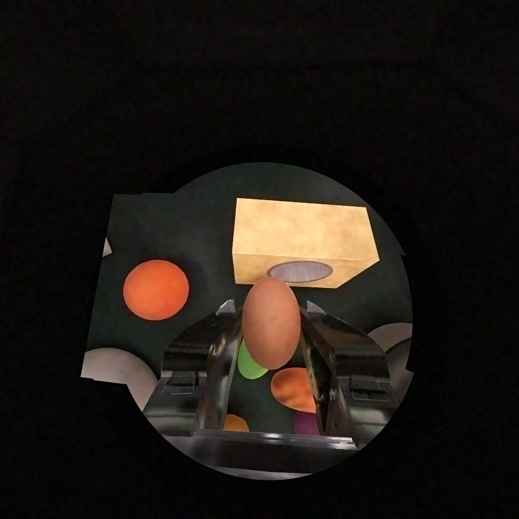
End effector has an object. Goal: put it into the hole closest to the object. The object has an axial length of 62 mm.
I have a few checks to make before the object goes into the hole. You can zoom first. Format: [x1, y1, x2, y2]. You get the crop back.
[180, 210, 370, 400]
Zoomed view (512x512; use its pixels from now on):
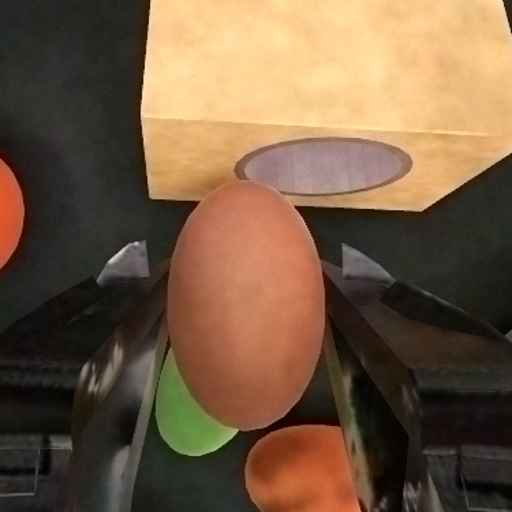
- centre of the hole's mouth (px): (321, 170)
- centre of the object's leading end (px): (245, 184)
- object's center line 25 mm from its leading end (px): (246, 270)
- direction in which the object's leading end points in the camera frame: [0.03, -0.86, 0.52]
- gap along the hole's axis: 3.8 mm
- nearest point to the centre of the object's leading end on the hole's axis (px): (322, 183)
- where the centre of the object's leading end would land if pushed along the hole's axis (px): (245, 171)
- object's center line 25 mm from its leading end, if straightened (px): (245, 272)
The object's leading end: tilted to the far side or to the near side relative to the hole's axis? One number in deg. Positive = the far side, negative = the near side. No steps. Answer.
6
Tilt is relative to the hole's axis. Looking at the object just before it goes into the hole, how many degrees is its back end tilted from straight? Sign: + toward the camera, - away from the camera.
+6°
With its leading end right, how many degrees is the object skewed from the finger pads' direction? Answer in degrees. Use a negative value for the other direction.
-1
